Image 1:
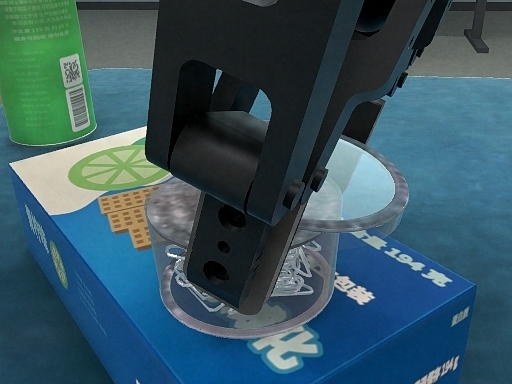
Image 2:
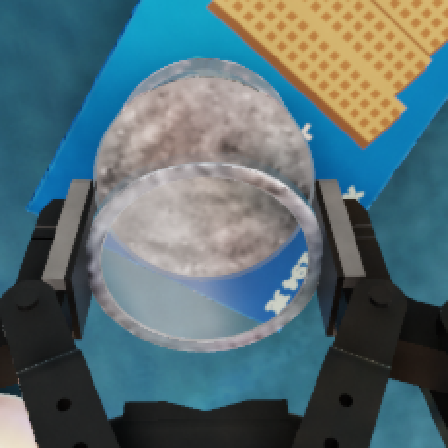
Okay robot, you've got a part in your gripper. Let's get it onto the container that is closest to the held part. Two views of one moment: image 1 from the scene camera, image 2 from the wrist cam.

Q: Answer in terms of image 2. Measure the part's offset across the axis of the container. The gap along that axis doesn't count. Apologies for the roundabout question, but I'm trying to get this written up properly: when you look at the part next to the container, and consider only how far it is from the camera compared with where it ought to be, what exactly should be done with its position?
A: Move it closer to the camera
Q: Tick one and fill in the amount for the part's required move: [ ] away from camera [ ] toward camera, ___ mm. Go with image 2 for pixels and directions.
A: Toward camera, 16.1 mm
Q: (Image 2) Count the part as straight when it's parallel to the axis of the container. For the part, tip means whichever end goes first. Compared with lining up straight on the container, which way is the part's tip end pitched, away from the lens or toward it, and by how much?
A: Toward the lens, 11°
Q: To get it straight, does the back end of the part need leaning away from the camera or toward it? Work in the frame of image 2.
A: Toward the camera
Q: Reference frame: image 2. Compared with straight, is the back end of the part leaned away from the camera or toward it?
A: Away from the camera
